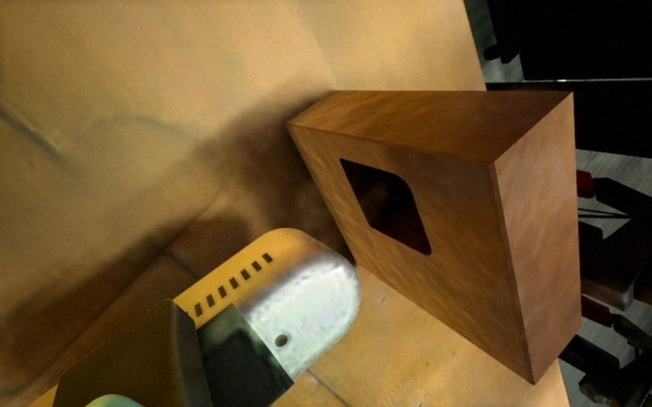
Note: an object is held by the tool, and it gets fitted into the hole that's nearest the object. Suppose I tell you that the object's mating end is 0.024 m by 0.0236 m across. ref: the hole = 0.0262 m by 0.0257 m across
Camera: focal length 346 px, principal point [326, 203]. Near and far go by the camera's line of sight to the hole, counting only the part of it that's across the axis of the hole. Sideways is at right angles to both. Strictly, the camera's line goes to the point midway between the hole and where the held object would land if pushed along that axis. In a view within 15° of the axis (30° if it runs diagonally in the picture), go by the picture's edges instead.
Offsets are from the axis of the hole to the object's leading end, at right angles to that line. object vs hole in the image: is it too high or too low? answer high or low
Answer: low

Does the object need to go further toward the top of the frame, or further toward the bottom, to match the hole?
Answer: Further toward the top

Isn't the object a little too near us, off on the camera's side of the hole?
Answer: No

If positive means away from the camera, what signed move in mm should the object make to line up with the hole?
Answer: -1.8 mm
